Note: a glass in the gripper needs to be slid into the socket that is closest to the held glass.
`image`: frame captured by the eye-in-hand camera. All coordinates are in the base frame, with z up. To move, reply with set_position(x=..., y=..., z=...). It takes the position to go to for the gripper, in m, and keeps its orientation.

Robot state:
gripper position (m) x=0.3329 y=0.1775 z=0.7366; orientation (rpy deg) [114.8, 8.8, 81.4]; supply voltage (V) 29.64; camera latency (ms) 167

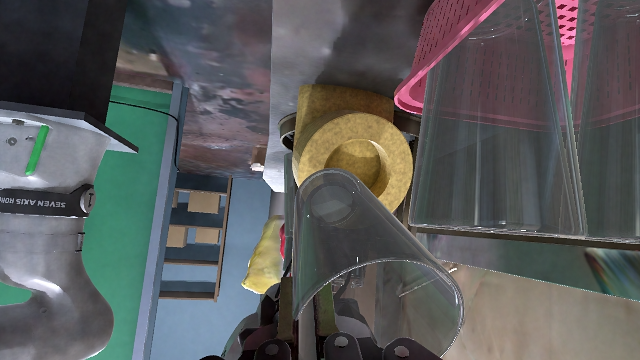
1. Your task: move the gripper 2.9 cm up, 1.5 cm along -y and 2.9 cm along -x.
set_position(x=0.3039, y=0.1625, z=0.7656)
